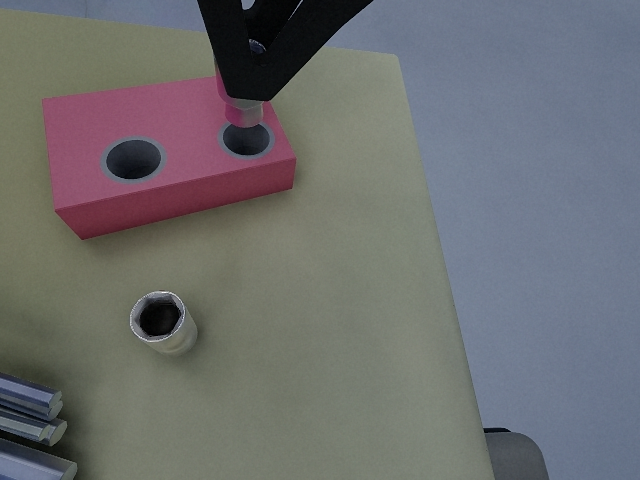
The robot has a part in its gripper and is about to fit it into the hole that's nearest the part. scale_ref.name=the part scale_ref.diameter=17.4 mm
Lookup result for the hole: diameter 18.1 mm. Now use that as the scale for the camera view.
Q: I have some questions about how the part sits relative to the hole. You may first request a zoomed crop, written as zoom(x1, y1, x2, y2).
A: zoom(170, 80, 270, 180)
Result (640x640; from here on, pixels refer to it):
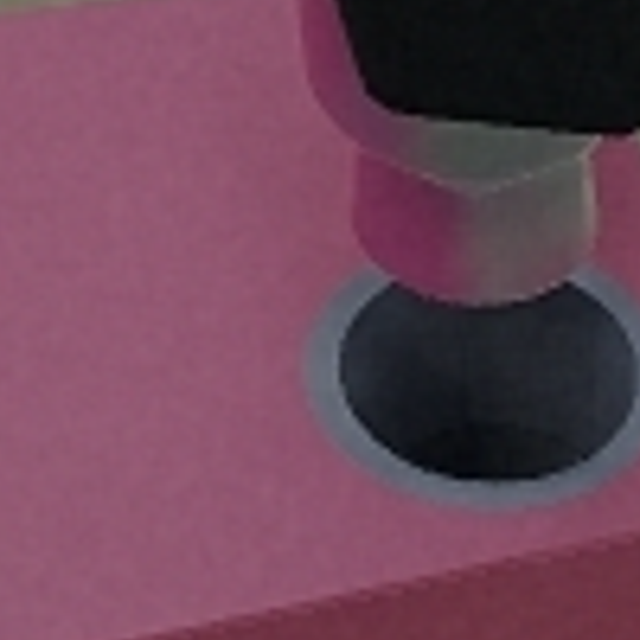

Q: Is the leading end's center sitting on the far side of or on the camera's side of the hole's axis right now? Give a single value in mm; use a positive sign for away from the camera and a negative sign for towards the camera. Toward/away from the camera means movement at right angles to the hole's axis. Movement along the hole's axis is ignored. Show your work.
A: Leading end at (474, 217), hole at (490, 368)
Gap along the axis ≈ 8.3 mm
Pushed straight in, it lands at (479, 320)
Its miss has a component of 48.6 px away from the camera
Scale that way ≈ 12.14 px/mm
Offset = 48.6 / 12.14 = 4.0 mm
So: 4.0

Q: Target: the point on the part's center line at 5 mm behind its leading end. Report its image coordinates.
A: (471, 149)

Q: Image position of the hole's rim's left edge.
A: (338, 366)

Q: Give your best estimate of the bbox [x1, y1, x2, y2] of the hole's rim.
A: [339, 261, 638, 482]

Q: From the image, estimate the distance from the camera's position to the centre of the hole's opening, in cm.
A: 14.8 cm

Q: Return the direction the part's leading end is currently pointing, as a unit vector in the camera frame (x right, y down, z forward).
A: [-0.15, 0.46, 0.87]

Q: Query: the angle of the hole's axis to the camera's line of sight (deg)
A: 43 deg

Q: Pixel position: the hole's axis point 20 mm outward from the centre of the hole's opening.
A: (479, 102)

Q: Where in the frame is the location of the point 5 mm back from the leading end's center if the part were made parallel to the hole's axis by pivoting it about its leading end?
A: (471, 149)
